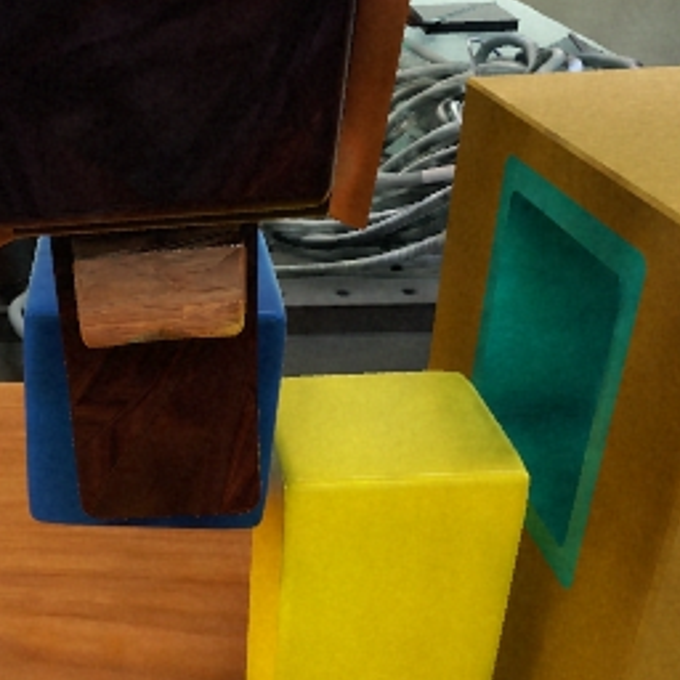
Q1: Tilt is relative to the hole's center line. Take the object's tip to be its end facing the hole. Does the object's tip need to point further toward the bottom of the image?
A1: No

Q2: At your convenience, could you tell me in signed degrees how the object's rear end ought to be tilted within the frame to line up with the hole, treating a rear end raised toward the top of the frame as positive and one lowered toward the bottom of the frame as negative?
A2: -4°
